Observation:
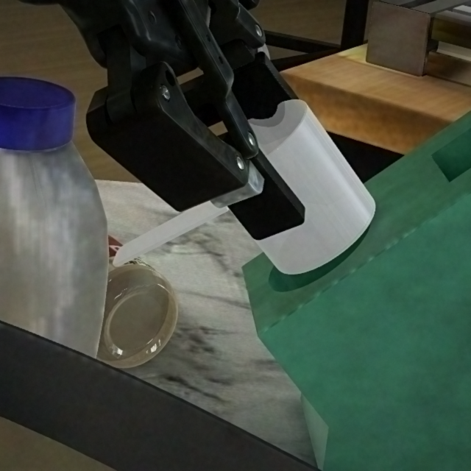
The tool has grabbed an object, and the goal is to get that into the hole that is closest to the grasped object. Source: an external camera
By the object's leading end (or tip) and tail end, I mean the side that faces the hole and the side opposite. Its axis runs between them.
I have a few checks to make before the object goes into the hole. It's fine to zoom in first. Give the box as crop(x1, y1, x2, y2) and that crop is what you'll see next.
crop(190, 50, 430, 290)
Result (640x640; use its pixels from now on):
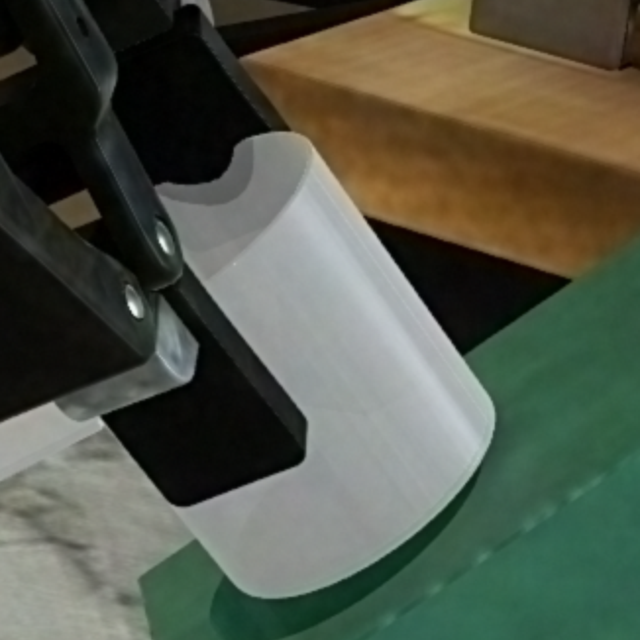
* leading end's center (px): (364, 495)
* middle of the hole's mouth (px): (345, 534)
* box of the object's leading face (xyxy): [233, 390, 498, 602]
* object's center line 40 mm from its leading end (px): (209, 285)
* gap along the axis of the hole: 2 mm
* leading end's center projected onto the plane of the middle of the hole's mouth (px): (372, 506)
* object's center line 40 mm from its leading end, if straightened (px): (207, 283)
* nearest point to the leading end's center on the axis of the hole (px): (336, 523)
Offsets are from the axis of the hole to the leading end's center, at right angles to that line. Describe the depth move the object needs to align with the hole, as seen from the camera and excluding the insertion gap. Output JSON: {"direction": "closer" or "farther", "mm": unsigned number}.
{"direction": "closer", "mm": 2}
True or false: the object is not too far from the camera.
False
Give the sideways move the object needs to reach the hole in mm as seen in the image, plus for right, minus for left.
-6 mm
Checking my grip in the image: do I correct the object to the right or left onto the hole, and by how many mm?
Left, 6 mm
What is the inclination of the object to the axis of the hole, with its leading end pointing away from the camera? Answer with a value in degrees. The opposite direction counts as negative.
+2
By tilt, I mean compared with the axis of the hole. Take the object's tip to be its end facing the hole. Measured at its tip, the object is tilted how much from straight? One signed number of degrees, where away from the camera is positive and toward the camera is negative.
+2°
